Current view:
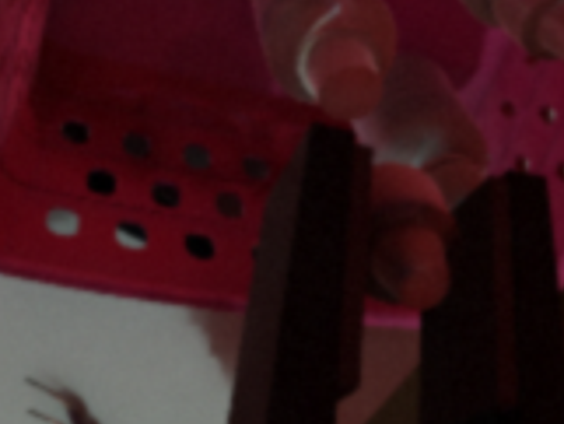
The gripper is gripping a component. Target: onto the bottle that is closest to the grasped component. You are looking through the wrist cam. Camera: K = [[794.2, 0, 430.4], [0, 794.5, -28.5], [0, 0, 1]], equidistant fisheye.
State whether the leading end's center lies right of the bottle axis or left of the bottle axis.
Left
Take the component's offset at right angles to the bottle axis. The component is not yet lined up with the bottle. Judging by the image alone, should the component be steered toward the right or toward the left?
Toward the right
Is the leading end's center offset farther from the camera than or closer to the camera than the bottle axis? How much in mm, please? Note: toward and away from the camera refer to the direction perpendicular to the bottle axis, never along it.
Farther, 2 mm
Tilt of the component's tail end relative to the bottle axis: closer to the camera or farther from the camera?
Closer
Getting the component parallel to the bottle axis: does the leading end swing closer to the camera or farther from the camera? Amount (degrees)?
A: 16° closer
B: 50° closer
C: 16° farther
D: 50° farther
A
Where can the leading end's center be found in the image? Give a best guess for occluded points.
(385, 215)
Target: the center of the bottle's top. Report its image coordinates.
(351, 93)
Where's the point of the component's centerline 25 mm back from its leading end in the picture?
(423, 287)
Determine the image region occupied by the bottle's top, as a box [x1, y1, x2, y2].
[318, 64, 383, 121]
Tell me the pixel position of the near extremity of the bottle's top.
(340, 67)
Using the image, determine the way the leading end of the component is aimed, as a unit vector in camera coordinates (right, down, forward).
[-0.26, -0.12, 0.96]
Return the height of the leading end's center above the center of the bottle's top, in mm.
34 mm
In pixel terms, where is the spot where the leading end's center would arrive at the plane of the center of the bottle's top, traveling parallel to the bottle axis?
(342, 107)
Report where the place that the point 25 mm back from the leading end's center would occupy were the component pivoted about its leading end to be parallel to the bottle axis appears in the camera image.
(429, 323)
